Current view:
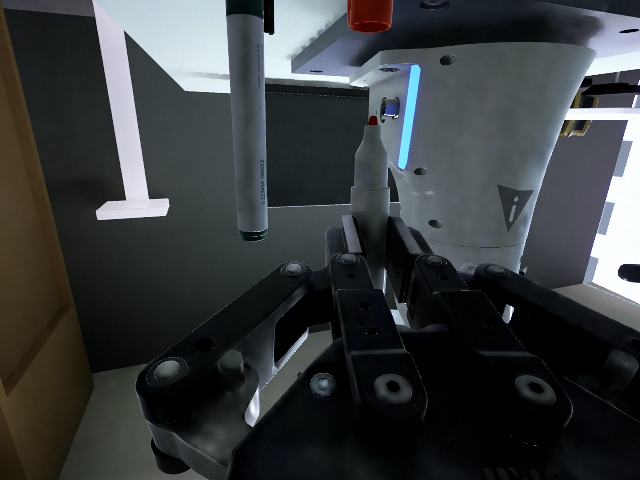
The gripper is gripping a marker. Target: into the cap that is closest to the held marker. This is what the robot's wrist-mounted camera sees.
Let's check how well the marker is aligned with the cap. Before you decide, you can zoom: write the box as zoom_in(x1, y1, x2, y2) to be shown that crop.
zoom_in(250, 0, 500, 250)
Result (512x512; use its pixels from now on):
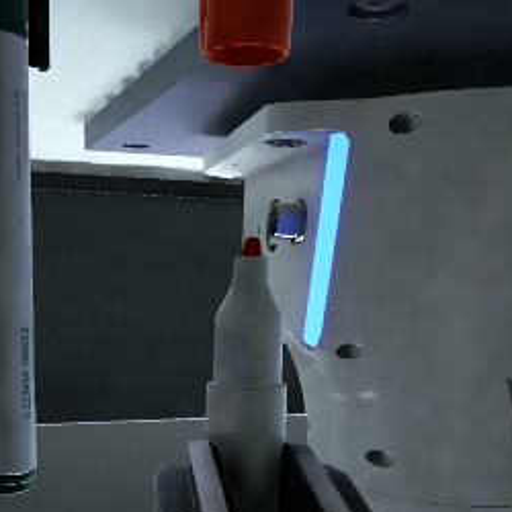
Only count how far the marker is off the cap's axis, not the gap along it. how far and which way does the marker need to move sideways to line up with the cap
3.3 mm left
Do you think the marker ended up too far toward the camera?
Yes
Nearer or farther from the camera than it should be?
nearer
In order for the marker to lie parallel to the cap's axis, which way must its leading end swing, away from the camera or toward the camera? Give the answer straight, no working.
Toward
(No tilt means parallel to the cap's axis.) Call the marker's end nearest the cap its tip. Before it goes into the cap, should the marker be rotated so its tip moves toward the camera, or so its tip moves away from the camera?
It should be rotated so its tip moves toward the camera.
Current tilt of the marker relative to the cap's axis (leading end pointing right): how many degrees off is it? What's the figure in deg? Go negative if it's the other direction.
-1
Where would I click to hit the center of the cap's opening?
(245, 55)
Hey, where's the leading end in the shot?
(252, 236)
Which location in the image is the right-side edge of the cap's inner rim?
(283, 54)
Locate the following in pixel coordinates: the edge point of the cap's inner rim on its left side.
(208, 56)
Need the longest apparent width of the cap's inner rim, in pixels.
74 px
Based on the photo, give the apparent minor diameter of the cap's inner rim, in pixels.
20 px
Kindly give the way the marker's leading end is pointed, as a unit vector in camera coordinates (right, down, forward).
[0.01, -0.97, -0.24]
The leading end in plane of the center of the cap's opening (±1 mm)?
No
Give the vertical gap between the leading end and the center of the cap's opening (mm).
34.0 mm
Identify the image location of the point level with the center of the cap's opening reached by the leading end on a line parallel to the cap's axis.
(263, 47)
